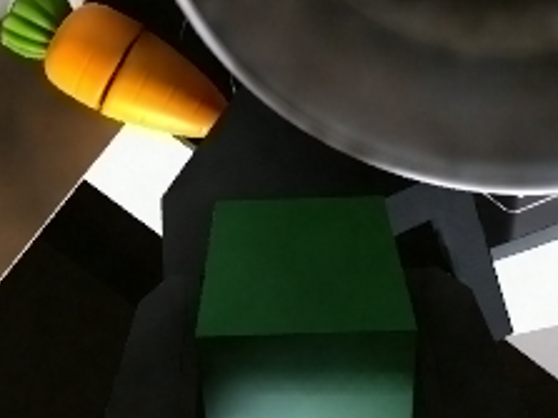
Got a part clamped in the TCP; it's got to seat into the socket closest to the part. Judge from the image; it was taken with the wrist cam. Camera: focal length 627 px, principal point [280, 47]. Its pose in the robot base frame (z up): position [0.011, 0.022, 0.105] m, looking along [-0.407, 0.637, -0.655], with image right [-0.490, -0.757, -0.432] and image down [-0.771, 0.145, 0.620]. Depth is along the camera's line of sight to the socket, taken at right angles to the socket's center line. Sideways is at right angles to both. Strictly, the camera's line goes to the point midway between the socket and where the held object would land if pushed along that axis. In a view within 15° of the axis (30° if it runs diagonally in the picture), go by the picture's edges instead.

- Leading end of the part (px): [300, 245]
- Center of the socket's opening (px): [383, 290]
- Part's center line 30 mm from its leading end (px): [306, 355]
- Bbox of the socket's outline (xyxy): [289, 214, 469, 362]
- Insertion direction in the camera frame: [-0.20, -0.36, 0.91]
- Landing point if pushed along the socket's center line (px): [294, 225]
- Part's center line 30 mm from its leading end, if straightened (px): [337, 349]

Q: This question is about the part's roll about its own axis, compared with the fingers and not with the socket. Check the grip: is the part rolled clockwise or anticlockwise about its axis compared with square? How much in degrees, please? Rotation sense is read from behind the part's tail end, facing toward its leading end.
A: 0°

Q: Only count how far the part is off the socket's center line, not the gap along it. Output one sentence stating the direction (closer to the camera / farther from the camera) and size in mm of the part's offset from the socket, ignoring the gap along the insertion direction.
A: The part is 31.0 mm closer to the camera.

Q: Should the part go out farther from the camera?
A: Yes

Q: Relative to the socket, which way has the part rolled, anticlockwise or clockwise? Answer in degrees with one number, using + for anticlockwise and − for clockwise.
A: -18

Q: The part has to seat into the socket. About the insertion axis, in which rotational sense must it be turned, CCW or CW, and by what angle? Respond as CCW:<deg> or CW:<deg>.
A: CCW:18

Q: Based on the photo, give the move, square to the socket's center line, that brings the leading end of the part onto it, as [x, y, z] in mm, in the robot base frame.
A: [-32.9, -6.6, -6.1]

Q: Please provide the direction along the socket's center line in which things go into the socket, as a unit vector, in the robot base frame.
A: [0.00, 0.68, -0.74]

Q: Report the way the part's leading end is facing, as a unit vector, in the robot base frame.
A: [-0.07, 0.53, -0.84]

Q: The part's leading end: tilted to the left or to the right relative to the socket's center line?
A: Right

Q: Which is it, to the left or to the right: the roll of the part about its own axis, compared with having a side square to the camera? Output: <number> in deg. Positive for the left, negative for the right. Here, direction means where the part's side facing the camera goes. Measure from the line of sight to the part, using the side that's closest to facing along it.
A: -1
